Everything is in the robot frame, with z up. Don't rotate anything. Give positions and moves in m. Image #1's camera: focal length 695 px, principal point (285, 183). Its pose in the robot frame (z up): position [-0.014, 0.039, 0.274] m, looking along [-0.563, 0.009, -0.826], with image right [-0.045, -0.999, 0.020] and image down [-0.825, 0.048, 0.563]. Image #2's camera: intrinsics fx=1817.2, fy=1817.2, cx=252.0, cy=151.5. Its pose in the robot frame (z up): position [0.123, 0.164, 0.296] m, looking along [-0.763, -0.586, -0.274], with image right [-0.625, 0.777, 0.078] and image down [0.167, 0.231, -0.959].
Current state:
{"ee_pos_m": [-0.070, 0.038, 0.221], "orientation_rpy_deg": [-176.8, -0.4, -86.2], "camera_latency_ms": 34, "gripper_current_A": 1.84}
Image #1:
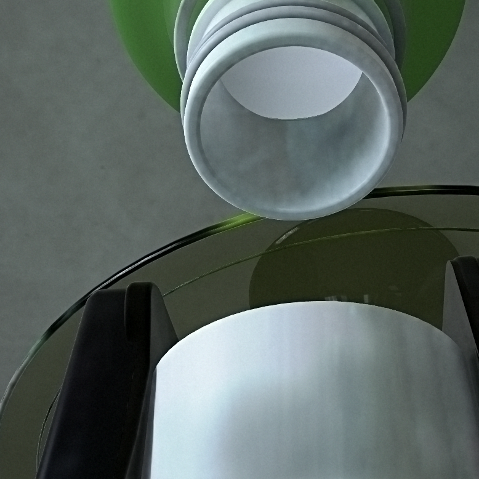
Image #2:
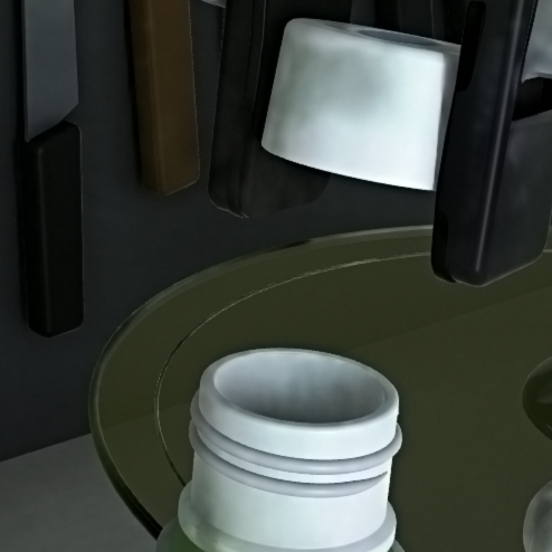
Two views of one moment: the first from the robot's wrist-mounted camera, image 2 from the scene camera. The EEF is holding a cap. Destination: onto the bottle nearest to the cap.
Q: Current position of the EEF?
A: [-0.070, 0.038, 0.221]
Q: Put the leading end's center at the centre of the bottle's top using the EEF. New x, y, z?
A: [-0.058, 0.038, 0.194]
